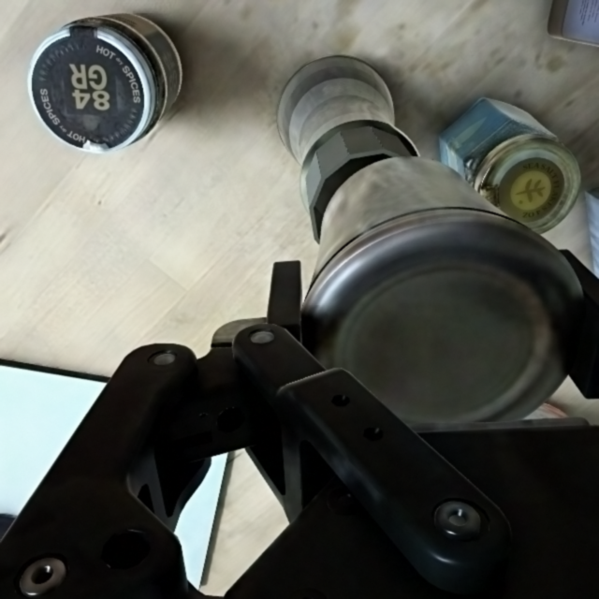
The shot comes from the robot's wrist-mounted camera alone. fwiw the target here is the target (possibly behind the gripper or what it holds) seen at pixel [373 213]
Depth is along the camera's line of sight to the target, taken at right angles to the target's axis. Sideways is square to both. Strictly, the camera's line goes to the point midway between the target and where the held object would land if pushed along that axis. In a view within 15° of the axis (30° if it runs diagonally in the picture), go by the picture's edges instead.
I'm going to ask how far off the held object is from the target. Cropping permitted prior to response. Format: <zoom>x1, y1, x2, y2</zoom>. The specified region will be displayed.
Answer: <zoom>220, 70, 520, 370</zoom>
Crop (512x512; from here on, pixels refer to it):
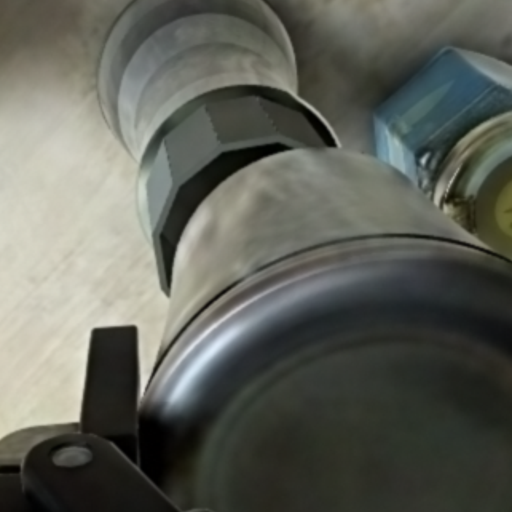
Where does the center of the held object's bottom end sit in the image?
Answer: (307, 275)
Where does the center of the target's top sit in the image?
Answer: (262, 245)
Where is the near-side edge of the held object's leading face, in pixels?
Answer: (255, 157)
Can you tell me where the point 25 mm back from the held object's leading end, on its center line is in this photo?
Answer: (330, 344)
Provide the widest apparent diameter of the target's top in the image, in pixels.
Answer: 222
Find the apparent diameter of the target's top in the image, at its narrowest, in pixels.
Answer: 204
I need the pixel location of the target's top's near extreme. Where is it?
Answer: (217, 146)
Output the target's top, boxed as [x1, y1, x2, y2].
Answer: [153, 135, 370, 345]
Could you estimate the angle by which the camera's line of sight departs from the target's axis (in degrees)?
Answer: 21
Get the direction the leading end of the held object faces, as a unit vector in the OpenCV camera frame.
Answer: [-0.01, -0.53, 0.84]
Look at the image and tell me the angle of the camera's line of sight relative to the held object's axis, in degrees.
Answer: 28
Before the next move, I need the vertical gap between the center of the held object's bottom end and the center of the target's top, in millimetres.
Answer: 18.2
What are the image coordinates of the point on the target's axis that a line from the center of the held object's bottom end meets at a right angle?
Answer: (275, 278)
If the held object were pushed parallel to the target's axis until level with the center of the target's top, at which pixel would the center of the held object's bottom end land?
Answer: (291, 242)
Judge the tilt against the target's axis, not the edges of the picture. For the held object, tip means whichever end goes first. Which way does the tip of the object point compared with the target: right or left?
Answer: Right
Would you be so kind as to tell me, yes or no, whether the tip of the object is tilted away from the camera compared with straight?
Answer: No
